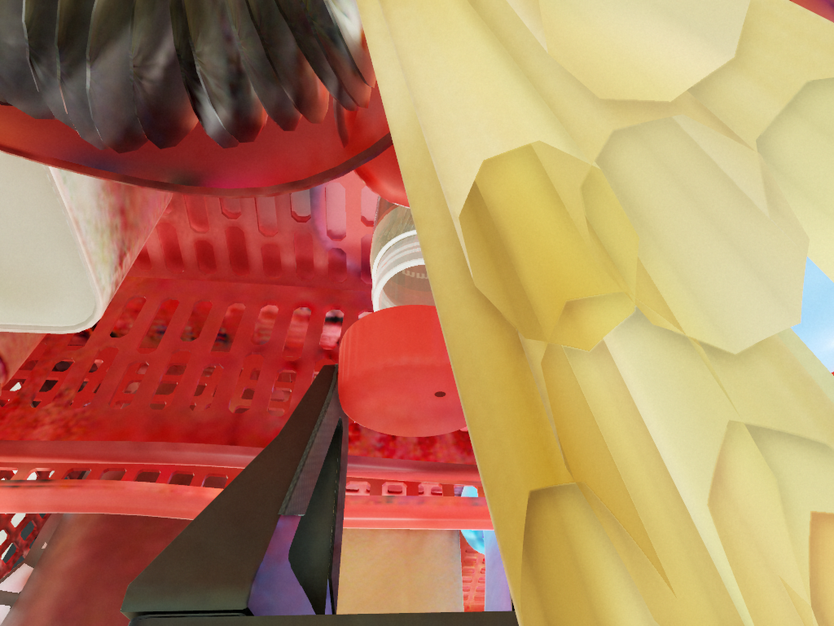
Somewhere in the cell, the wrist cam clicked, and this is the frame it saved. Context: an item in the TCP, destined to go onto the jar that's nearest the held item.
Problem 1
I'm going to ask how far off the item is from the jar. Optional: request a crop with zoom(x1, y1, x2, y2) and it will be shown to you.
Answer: zoom(290, 220, 550, 480)
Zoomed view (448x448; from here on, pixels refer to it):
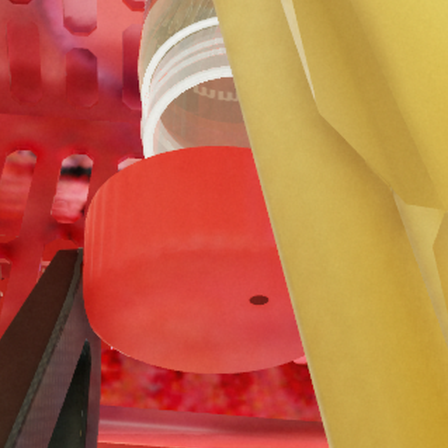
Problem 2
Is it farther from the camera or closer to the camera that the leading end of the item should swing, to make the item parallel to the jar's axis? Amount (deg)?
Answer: 14° farther
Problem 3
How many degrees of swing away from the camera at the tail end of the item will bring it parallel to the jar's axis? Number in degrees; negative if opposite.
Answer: -14
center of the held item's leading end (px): (216, 226)
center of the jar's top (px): (237, 148)
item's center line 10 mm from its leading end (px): (216, 279)
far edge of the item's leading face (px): (216, 293)
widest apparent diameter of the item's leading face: 261 px
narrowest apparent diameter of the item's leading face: 148 px
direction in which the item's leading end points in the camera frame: [0.00, -0.79, 0.62]
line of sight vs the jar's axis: 37°
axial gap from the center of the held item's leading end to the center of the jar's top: 21.7 mm
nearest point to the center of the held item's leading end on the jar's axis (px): (237, 228)
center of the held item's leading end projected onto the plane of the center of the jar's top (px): (218, 147)
